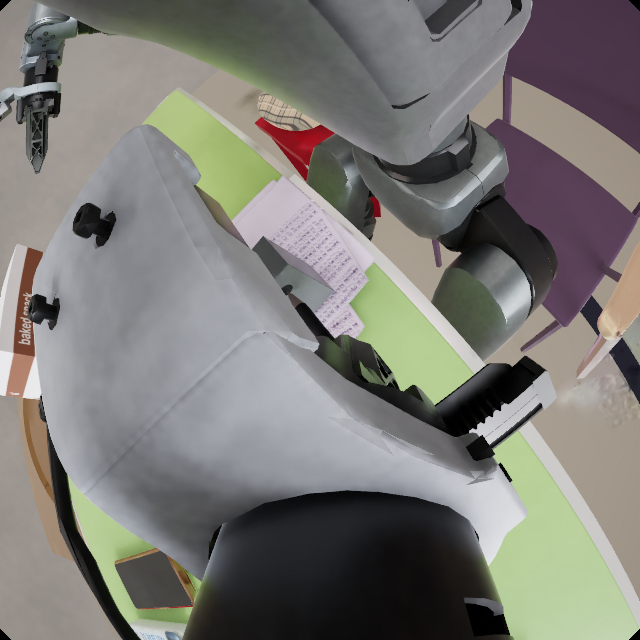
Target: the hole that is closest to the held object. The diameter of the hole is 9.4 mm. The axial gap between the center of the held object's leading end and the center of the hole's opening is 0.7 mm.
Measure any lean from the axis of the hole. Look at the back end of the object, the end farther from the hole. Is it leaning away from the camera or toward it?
Toward it
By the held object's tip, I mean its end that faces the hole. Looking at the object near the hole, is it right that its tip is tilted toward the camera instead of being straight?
No
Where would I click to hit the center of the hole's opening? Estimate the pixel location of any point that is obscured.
(286, 290)
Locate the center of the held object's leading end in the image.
(287, 291)
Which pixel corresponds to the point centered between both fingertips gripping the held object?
(339, 353)
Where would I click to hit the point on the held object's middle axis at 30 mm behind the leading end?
(313, 323)
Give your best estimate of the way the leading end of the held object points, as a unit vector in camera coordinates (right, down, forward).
[-0.54, -0.65, 0.54]
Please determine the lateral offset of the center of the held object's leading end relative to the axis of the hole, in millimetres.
0 mm
